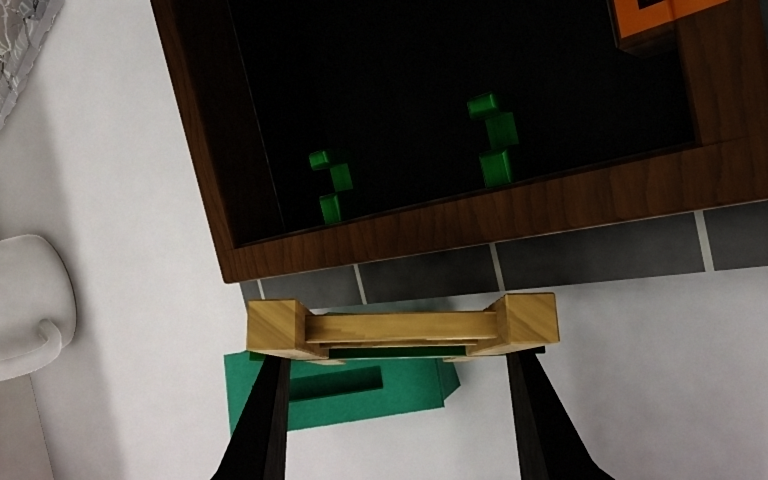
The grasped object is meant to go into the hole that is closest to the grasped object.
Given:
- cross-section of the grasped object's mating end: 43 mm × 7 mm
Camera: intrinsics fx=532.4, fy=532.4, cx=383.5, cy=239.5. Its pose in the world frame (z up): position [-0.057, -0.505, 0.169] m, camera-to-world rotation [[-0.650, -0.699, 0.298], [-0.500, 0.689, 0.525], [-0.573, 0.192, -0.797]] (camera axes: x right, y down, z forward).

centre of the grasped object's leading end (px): (394, 351)
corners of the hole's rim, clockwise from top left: (251, 384), (380, 365), (383, 388), (254, 408)
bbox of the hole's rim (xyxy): [251, 365, 383, 408]
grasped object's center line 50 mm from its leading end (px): (397, 340)
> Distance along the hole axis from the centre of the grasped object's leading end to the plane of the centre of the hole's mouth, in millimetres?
Hard to tell when looking along the axis: about 17 to 37 mm. A side view would settle it.
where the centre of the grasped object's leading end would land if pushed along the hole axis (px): (393, 351)
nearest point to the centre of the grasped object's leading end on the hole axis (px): (308, 391)
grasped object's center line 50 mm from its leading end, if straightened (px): (395, 351)
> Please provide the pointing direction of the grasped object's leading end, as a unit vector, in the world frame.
[0.11, 0.68, -0.73]
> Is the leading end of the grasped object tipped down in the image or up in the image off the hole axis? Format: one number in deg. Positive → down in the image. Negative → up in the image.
3
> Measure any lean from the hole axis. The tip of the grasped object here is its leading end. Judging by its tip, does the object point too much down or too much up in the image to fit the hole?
down
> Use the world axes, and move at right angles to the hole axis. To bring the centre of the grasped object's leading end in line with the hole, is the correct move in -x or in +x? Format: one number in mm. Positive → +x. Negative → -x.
8.0
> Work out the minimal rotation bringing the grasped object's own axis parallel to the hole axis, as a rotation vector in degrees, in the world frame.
[-2, -1, -1]
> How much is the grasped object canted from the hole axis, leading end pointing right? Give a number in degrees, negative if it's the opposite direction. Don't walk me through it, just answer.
0
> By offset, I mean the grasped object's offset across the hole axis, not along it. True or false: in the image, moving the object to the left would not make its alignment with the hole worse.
True
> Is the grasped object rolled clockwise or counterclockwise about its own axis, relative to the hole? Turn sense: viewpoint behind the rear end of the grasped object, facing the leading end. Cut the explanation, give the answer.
clockwise
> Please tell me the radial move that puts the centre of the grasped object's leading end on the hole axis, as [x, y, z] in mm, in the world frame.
[8.0, 19.7, 18.6]
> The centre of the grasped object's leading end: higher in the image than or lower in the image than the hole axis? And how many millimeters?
higher, 11.7 mm
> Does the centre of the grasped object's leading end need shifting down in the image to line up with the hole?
yes
